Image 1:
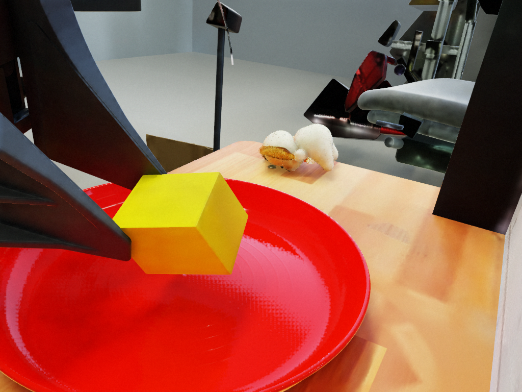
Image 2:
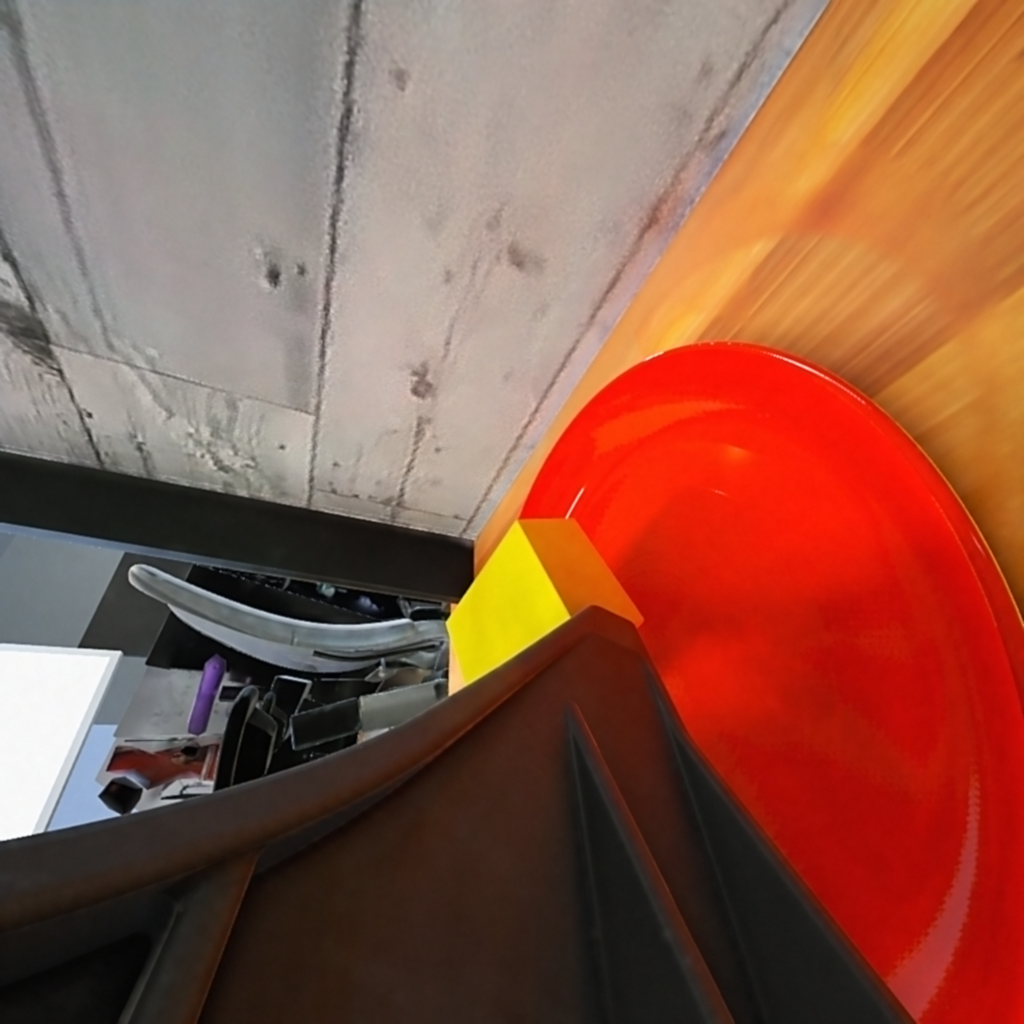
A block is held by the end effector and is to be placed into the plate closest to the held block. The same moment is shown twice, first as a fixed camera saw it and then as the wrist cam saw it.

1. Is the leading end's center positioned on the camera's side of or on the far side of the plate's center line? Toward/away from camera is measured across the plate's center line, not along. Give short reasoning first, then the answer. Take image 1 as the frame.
Image 1: leading end at x=199, y=243, plate at x=183, y=248
Image 2: leading end at x=565, y=613, plate at x=595, y=668
Let g be the gap along the axis, d the offset away from image 1's camera, and s the offset to the right in image 1
s ≈ 7.7 mm
In image 1 it looks 2.3 mm out along the axis: 0.84 g + 0.54 d - 0.01 s = 2.3
In image 2 it looks -14.3 mm across the axis (down is positive): 0.83 d - 0.56 s = -14.3
Solving: g = 10.6 mm, d = -12.0 mm
=> camera's side

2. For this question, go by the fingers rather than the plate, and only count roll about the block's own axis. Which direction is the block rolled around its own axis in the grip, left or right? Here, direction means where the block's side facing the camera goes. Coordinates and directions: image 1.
right

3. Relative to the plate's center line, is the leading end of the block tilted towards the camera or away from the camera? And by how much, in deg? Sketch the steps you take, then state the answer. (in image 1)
If it were straight, the block would be seen about 58° from end-on
It's seen about 52° from end-on
Its rear end leans 58 - 52 = 6° towards the camera, so its leading end points away from the camera
=> away, 6 degrees

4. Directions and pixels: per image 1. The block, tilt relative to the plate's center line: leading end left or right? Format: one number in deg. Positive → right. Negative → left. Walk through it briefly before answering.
Leading end at x=199, y=243
20 mm back along its center line: x=189, y=208
If it were straight, that would be at x=200, y=204
The difference has a component of 10.9 px left
At about 2.29 px/mm, that's 10.9 / 2.29 = 4.8 mm
Its rear end leans asin(4.8 / 20) = 14° that way, so its leading end points right
=> 14

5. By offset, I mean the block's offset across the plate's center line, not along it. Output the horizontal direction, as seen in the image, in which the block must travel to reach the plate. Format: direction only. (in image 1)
left

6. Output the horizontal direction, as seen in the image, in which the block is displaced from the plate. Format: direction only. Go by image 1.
right
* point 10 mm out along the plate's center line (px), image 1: x=183, y=231
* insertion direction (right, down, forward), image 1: [-0.07, 0.90, 0.43]
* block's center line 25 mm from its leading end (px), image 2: x=494, y=605
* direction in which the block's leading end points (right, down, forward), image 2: [0.79, 0.21, 0.57]
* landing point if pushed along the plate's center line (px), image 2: x=596, y=617
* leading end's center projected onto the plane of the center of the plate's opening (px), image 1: x=199, y=262
